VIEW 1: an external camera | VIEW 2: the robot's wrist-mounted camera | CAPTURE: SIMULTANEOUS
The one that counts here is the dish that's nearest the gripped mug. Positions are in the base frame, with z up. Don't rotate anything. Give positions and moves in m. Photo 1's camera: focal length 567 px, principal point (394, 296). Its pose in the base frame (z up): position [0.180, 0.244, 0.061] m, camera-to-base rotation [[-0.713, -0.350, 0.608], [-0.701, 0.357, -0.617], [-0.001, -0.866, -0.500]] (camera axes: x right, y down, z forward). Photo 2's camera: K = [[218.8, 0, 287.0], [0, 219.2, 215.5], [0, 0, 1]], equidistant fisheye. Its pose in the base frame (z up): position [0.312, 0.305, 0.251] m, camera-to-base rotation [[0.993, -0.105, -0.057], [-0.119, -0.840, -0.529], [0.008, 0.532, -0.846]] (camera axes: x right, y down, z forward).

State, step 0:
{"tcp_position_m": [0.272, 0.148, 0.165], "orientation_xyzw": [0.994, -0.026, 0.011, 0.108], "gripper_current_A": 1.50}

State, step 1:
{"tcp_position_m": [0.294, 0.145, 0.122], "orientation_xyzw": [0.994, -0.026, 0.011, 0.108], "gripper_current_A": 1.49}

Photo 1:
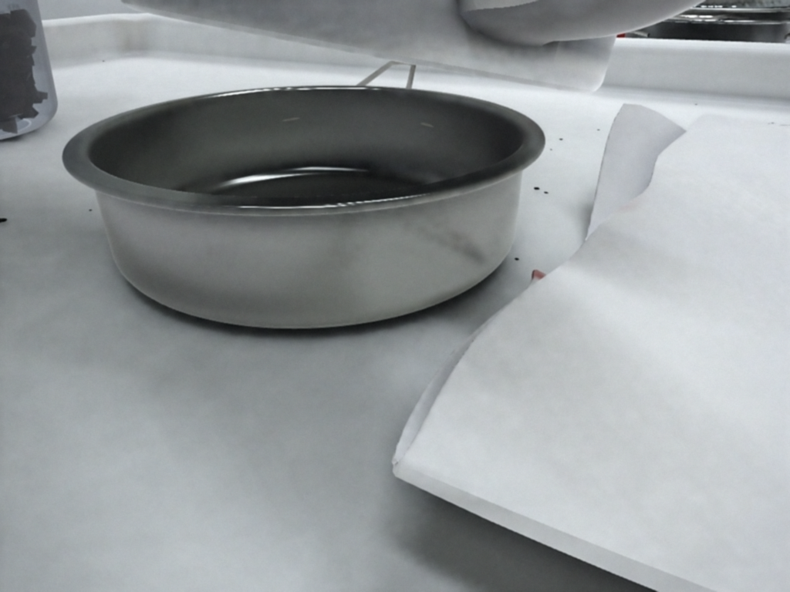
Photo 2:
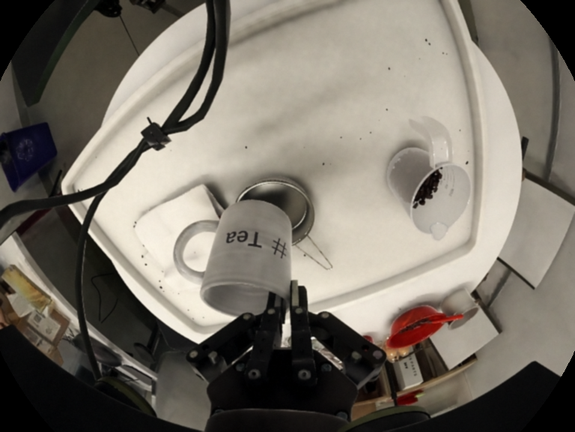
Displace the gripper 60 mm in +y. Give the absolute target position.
[0.294, 0.205, 0.122]
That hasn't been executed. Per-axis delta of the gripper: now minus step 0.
[0.022, -0.003, -0.043]
